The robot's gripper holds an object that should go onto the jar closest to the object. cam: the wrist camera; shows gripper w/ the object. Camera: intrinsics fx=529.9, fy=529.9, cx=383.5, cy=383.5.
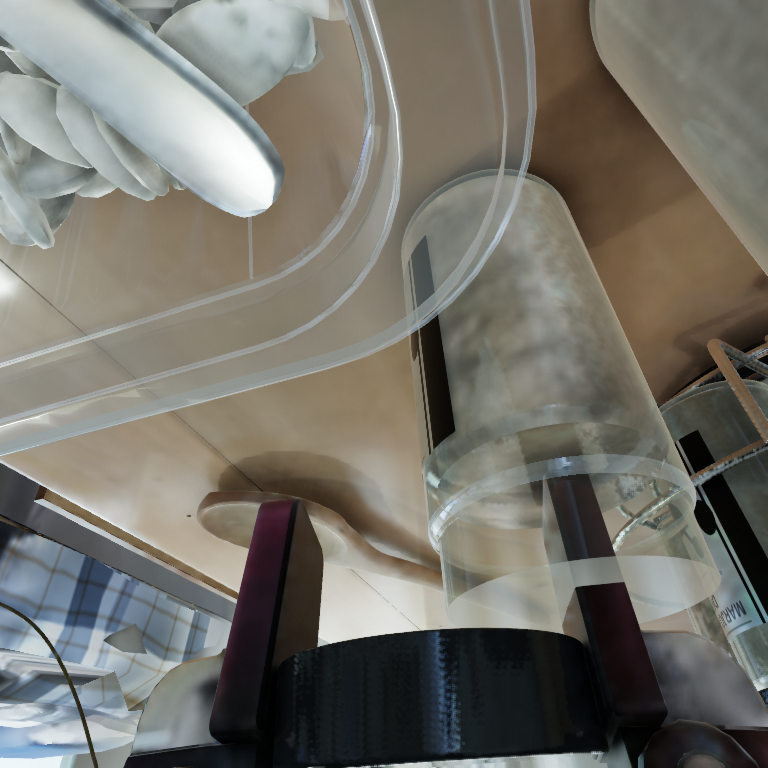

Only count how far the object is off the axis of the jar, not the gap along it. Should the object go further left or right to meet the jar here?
right
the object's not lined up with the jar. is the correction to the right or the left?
to the right
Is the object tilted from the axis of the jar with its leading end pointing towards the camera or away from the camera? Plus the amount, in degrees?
2° towards
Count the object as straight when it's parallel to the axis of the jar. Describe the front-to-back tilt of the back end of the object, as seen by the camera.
Leaning away from the camera
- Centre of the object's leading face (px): (429, 661)
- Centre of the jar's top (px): (577, 605)
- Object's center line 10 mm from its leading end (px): (437, 742)
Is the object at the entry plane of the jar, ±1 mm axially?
No
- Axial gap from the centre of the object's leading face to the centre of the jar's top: 5.5 mm
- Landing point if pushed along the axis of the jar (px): (426, 622)
